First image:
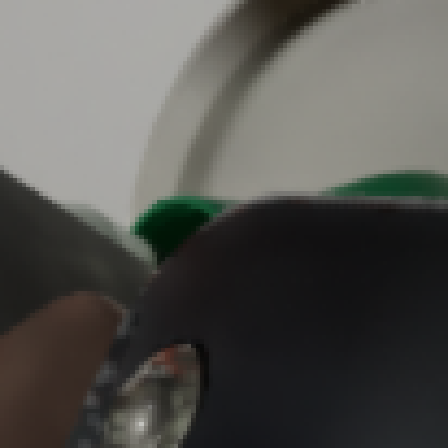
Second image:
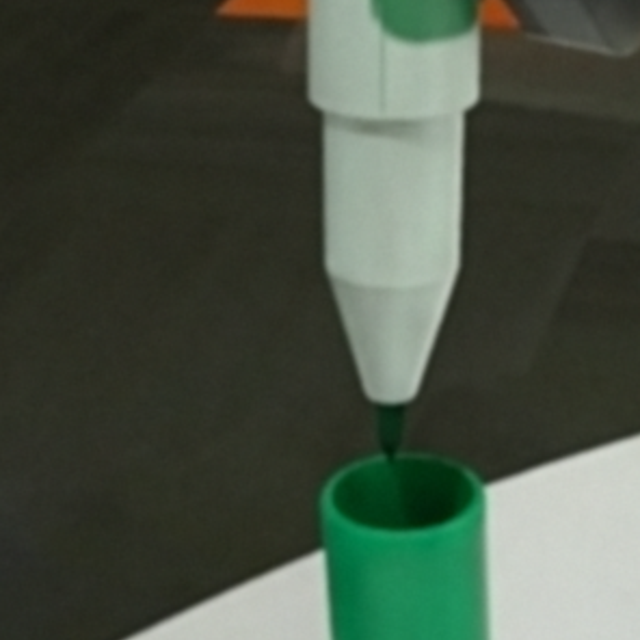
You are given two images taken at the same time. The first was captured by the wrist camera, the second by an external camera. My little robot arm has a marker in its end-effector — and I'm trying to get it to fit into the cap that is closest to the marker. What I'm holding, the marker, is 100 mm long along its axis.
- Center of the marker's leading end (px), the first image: [171, 258]
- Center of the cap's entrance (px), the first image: [178, 269]
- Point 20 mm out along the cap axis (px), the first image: [14, 261]
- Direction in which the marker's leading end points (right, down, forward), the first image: [0.50, 0.14, 0.85]
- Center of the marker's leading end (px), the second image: [389, 464]
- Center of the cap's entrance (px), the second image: [402, 493]
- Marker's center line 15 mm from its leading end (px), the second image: [391, 248]
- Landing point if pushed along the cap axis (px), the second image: [391, 489]
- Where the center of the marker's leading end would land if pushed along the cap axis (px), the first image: [185, 259]
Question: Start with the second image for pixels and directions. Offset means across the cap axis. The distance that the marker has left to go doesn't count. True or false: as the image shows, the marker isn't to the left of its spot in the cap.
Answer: False
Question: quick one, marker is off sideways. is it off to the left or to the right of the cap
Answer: to the left
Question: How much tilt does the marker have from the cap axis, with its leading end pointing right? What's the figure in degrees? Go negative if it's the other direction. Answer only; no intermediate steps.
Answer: -3
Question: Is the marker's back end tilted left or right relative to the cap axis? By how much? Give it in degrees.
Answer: Right, 3°
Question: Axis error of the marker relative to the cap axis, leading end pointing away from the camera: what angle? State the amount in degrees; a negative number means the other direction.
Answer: -4
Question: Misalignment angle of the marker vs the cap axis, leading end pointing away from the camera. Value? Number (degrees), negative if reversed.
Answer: -4
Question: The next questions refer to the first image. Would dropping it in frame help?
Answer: Yes
